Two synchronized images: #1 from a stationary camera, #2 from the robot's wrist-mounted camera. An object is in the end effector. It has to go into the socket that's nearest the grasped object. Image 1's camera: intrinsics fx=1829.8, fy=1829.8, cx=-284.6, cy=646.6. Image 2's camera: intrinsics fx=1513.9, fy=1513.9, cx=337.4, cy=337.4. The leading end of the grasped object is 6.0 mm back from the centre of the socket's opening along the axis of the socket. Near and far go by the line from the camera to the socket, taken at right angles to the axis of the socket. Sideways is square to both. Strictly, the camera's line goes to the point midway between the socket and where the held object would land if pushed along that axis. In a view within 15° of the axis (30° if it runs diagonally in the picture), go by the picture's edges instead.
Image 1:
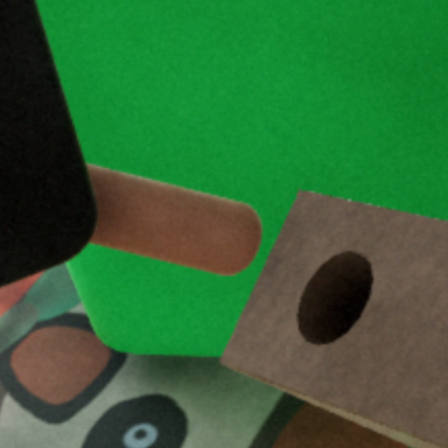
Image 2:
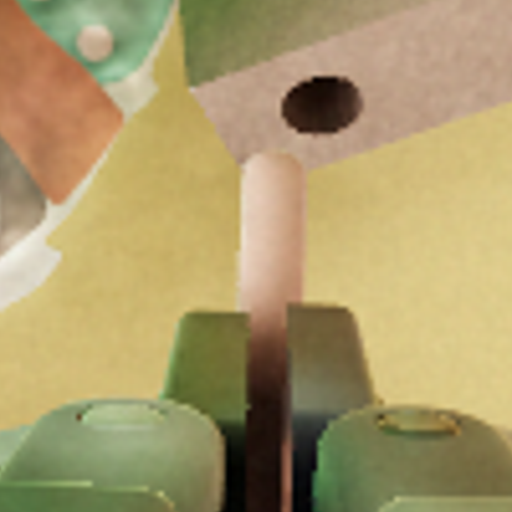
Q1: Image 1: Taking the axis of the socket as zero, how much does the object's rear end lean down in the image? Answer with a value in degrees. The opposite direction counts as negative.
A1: 10
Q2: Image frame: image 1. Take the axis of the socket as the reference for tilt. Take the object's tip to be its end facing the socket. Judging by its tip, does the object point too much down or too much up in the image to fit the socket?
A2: up
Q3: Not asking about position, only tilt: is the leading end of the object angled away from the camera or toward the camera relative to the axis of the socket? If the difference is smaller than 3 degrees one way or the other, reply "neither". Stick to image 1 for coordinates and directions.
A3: toward
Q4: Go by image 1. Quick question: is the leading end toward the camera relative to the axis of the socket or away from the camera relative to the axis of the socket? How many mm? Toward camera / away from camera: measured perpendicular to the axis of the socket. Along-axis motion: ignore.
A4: 5.0 mm away
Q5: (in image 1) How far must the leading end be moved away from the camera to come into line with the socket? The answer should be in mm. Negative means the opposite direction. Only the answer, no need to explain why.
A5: -5.0
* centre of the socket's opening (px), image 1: (334, 298)
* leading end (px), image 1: (252, 244)
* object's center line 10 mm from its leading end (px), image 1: (139, 216)
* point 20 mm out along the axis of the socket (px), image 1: (143, 208)
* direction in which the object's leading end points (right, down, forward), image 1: [0.96, 0.18, 0.19]
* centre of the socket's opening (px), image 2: (322, 106)
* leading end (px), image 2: (276, 158)
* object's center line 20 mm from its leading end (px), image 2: (269, 356)
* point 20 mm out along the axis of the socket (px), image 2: (351, 268)
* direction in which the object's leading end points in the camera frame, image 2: [0.01, -0.91, 0.41]
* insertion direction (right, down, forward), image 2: [-0.13, -0.80, 0.59]
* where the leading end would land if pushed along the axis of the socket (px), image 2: (269, 112)
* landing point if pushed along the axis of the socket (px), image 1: (306, 269)
